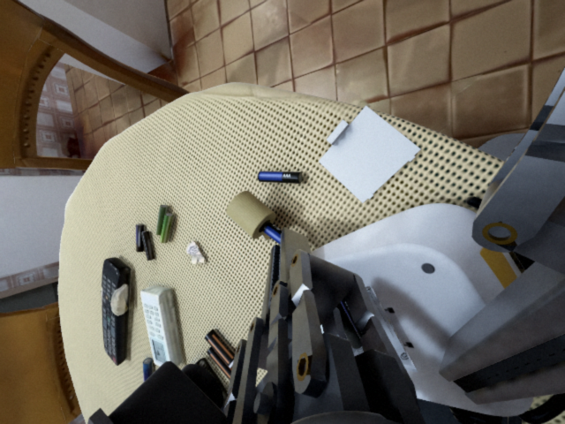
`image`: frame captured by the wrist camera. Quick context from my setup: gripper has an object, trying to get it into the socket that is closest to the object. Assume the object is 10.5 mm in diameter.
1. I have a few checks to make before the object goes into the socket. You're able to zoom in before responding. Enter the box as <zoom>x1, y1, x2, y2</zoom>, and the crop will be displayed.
<zoom>210, 180, 310, 280</zoom>
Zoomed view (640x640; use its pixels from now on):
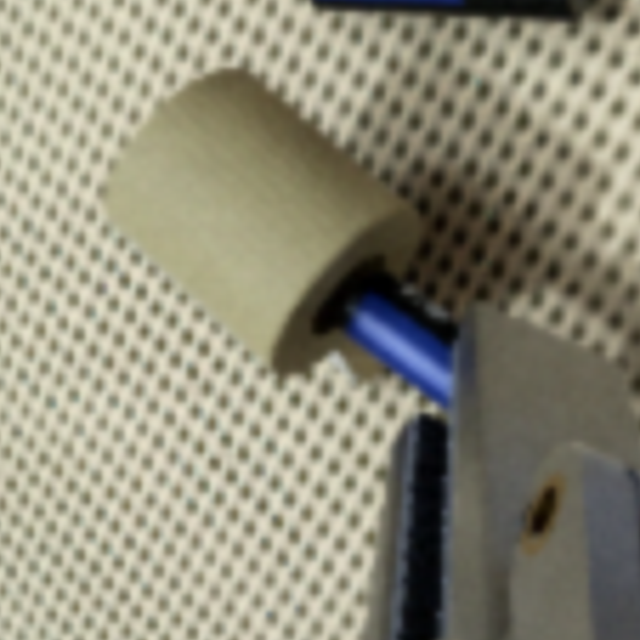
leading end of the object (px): (361, 298)
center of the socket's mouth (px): (349, 295)
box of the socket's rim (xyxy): [311, 253, 385, 336]
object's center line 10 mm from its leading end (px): (418, 340)
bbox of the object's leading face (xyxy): [335, 265, 387, 331]
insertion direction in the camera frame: [-0.74, -0.61, 0.29]
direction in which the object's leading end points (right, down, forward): [-0.78, -0.54, 0.32]
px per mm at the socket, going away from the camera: 2.3
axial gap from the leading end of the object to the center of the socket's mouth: 2 mm
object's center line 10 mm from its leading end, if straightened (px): (415, 345)
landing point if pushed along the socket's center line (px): (353, 291)
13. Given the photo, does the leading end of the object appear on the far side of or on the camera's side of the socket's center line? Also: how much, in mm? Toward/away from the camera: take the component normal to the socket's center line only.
Unclear from this view: probably between 5 mm to the camera's side and 6 mm to the far side. I'd look again from closer, or from another side.
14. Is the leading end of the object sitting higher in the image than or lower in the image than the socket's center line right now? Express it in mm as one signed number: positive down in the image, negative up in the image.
-1
